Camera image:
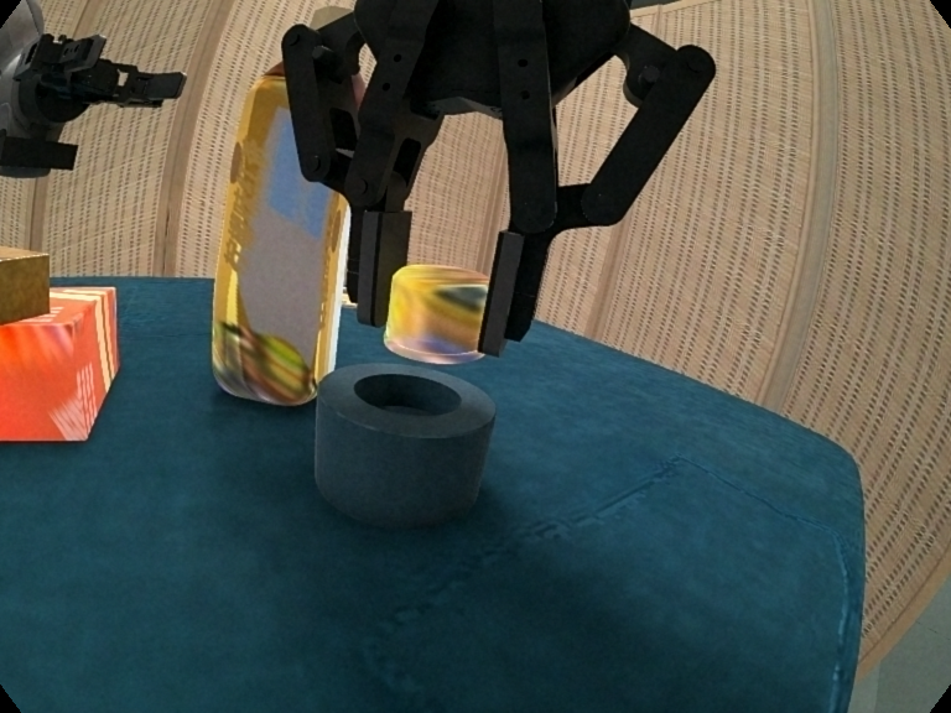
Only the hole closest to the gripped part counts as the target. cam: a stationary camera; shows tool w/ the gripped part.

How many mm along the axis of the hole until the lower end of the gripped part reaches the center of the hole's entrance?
21.4 mm

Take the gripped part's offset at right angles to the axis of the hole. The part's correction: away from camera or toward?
Away from the camera.

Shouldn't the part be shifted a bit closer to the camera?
No

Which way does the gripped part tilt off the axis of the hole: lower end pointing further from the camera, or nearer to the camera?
Further

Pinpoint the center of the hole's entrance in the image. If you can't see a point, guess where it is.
[408, 392]

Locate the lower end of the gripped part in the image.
[435, 342]

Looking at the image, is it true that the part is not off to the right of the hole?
No

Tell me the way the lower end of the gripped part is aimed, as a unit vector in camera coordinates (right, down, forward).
[-0.15, 0.90, 0.40]

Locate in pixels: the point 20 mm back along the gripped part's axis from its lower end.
[443, 285]

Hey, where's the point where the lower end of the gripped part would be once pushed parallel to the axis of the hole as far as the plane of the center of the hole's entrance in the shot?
[426, 400]
